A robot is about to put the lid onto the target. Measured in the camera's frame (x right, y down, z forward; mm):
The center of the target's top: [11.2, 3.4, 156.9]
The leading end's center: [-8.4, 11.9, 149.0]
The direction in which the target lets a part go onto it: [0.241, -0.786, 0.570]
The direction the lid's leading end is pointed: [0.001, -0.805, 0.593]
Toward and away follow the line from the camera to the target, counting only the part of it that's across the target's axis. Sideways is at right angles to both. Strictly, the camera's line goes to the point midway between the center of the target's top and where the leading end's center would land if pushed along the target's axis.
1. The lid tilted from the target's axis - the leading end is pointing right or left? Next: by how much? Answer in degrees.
left, 14°
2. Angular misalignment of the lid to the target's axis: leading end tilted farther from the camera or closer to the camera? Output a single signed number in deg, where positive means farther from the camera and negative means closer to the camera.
+2
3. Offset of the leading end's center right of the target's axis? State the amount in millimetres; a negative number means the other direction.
-16.3
